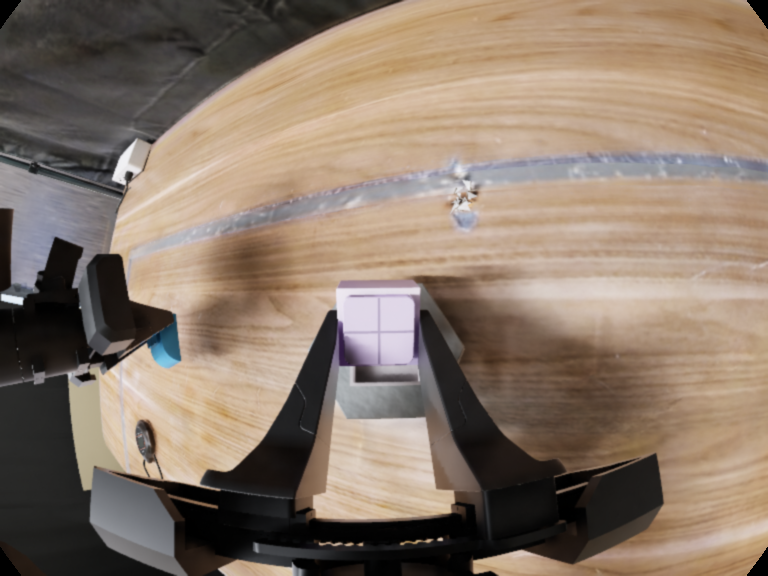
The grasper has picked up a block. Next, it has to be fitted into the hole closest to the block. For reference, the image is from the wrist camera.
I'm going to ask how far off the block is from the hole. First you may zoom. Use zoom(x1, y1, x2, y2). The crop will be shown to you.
zoom(300, 270, 460, 430)
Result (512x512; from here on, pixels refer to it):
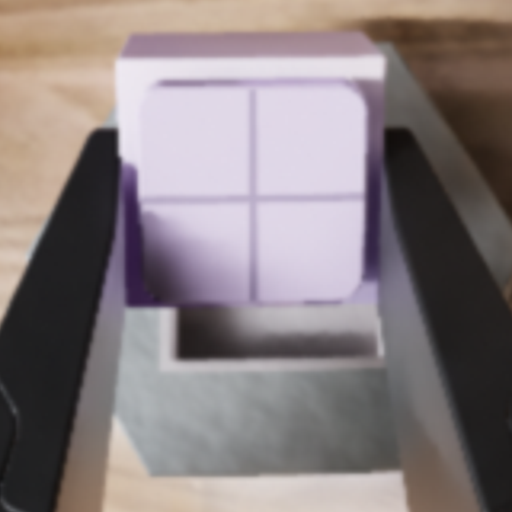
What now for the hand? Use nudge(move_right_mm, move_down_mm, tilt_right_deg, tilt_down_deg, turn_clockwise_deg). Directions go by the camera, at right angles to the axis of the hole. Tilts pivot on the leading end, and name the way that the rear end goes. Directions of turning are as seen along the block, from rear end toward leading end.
nudge(3.7, 11.6, -4, -29, 0)
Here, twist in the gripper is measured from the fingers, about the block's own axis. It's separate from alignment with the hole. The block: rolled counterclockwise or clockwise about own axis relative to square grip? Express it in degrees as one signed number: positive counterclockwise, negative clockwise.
0
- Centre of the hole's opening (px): (275, 254)
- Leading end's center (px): (246, 145)
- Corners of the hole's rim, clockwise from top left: (170, 153), (376, 148), (384, 356), (170, 360)
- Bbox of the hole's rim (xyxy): [170, 148, 384, 360]
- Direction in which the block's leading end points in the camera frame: [-0.05, -0.18, 0.98]
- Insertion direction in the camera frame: [0.01, 0.31, 0.95]
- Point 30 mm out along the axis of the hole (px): (274, 226)
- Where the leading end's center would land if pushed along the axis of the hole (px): (252, 184)
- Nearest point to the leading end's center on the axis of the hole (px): (274, 228)
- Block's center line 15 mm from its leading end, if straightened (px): (242, 117)
